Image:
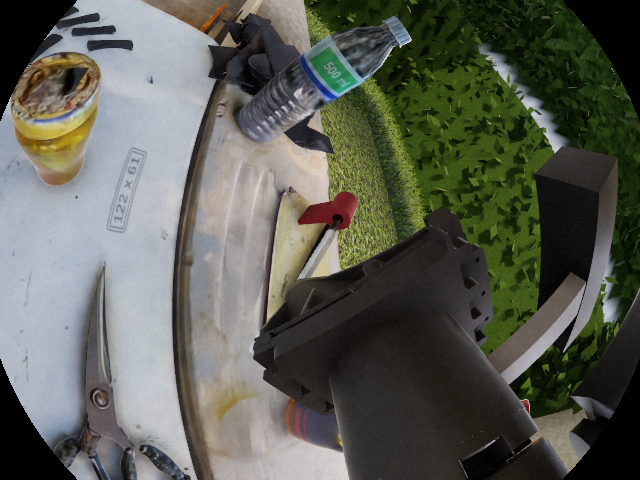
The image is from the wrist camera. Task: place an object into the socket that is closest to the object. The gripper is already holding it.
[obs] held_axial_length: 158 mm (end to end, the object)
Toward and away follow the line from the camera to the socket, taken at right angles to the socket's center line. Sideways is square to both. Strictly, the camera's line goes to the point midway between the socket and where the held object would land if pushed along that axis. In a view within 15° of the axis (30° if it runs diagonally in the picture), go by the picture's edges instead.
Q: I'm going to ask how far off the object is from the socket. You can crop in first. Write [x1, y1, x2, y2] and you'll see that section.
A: [270, 180, 370, 280]
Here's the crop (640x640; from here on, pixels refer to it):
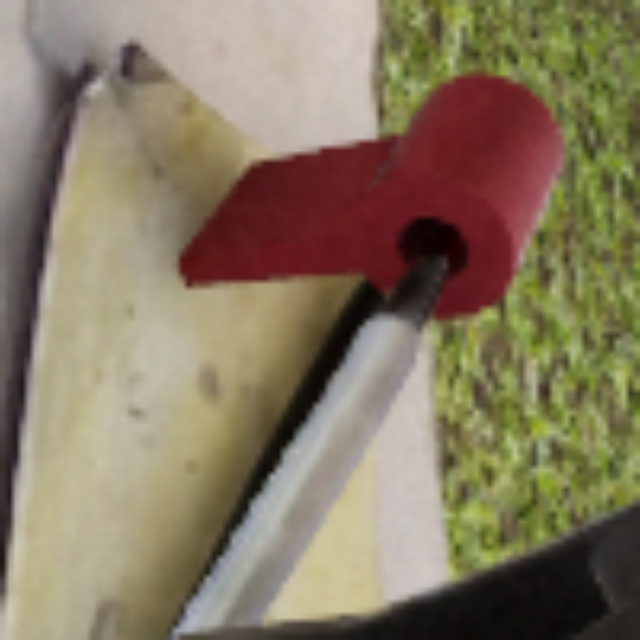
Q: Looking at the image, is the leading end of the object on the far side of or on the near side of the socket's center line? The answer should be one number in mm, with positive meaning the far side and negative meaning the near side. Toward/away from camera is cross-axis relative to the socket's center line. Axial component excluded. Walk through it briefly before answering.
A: Leading end at [437, 261], socket at [432, 248]
Gap along the axis ≈ 2.0 mm
Pushed straight in, it lands at [441, 254]
Its miss has a component of 1.4 px to the far side
Scale that way ≈ 4.85 px/mm
Offset = 1.4 / 4.85 = 0.3 mm
=> 0.3
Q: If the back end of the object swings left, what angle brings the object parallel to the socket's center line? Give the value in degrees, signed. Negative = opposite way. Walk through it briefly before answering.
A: Leading end at [437, 261]
50 mm back along its center line: [320, 453]
If it were straight, that would be at [338, 452]
The difference has a component of 15.4 px left
At about 7.15 px/mm, that's 15.4 / 7.15 = 2.2 mm
Its back end leans asin(2.2 / 50) = 3° that way, so its leading end points right
=> -3
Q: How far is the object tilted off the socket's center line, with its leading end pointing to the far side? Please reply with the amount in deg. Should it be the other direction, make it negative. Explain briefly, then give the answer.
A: If it were straight, the object would be seen about 37° from end-on
It's seen about 39° from end-on
Its back end leans 39 - 37 = 2° to the far side, so its leading end points to the near side
=> -2
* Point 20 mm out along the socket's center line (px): [396, 316]
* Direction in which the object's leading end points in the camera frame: [0.39, -0.60, 0.70]
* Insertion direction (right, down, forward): [0.34, -0.59, 0.73]
